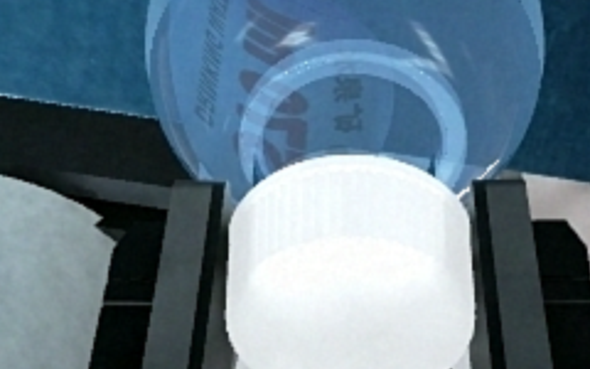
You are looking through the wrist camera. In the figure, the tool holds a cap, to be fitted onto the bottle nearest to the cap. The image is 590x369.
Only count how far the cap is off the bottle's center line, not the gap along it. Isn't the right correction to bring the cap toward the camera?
Yes
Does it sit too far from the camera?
Yes.
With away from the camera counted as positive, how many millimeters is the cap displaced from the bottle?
2 mm
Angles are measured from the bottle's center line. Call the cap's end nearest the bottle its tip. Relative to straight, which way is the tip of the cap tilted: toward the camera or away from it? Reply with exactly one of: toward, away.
toward
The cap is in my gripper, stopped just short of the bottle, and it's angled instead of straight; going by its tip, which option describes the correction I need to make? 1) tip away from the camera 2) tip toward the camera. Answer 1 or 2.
1
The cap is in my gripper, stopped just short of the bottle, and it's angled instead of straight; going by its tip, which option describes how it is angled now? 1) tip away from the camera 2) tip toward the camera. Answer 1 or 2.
2
